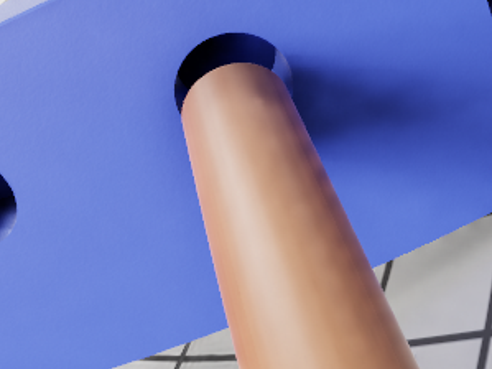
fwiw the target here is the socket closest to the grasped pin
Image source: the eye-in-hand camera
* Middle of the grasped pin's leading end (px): (235, 108)
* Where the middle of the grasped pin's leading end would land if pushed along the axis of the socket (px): (234, 104)
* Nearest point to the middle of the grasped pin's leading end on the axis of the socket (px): (235, 93)
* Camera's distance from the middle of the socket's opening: 15.9 cm
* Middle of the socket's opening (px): (234, 89)
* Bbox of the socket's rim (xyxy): [174, 32, 293, 143]

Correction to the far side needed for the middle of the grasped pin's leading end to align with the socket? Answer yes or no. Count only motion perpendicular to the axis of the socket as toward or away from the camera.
No

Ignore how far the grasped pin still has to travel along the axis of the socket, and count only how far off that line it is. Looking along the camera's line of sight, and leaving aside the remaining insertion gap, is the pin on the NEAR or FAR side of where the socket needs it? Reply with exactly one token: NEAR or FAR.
FAR
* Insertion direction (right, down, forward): [-0.15, -0.29, 0.94]

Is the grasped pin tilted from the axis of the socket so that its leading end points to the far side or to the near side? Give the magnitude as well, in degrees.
Near side, 12°

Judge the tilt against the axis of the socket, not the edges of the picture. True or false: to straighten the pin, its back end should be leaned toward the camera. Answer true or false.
true
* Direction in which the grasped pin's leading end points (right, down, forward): [-0.23, -0.46, 0.86]

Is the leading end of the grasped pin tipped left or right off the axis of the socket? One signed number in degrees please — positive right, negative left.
-2

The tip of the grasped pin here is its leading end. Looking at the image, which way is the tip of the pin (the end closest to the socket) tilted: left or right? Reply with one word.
left
